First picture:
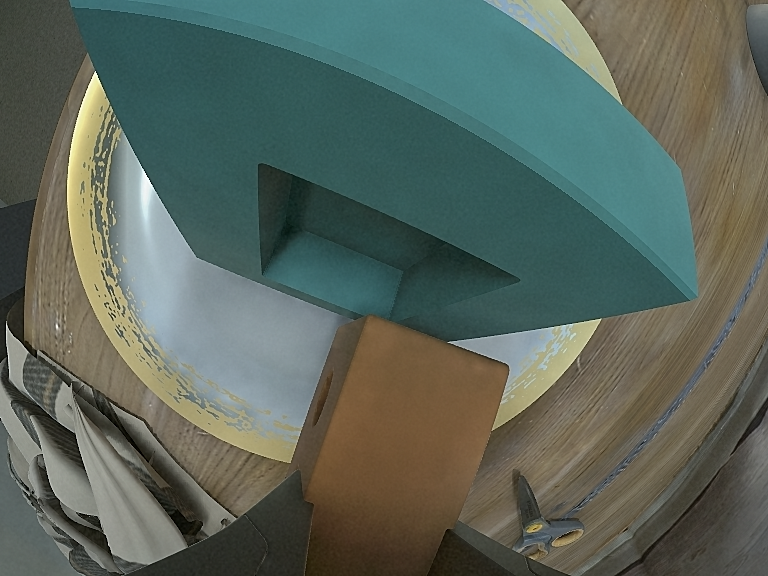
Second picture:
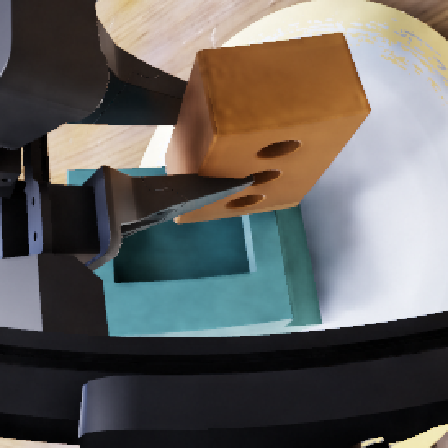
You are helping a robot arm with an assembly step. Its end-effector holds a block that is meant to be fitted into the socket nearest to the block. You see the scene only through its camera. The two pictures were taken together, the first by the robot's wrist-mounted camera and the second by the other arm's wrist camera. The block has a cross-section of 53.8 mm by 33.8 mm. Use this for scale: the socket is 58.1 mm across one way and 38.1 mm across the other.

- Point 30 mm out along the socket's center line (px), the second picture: [187, 219]
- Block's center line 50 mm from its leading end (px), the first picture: [348, 507]
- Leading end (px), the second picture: [230, 183]
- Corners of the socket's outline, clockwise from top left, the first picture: [257, 160], [523, 280], [387, 324], [261, 275]
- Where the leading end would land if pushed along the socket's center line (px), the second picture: [228, 186]

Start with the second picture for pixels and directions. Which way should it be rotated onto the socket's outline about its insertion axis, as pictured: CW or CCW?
CW
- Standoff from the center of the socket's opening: 4.1 mm
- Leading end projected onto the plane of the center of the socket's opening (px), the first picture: [411, 328]
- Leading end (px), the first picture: [407, 342]

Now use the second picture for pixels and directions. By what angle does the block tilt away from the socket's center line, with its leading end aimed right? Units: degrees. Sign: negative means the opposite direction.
-4
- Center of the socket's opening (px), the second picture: [182, 239]
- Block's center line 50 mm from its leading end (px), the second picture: [254, 139]
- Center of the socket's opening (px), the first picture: [348, 276]

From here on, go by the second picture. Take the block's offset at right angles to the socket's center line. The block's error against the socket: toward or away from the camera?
Away

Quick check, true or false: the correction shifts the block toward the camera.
True
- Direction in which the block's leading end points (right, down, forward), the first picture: [0.32, -0.92, 0.23]
